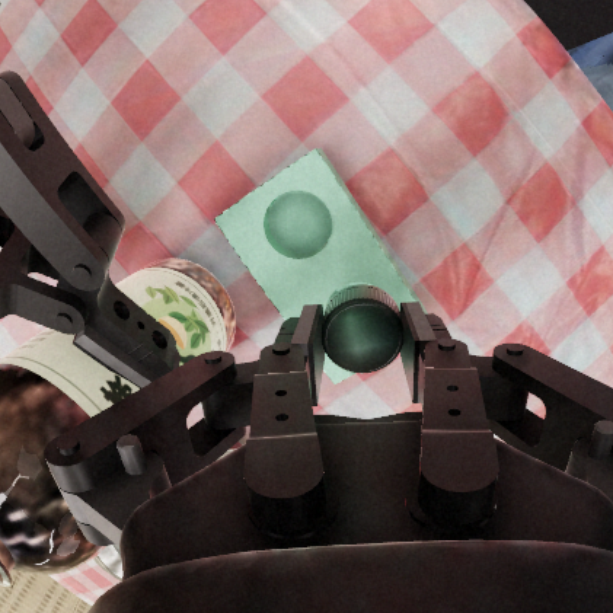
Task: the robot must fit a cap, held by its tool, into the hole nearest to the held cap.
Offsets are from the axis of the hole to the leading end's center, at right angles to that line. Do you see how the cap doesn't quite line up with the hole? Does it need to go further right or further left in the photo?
It needs to go further left.
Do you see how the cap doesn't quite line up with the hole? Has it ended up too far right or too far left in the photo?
It's ended up too far right.
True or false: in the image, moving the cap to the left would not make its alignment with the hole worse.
True
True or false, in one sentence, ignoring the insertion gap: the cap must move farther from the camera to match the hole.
True, it must move farther from the camera.
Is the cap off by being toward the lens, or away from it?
Toward the lens, 9.4 mm.
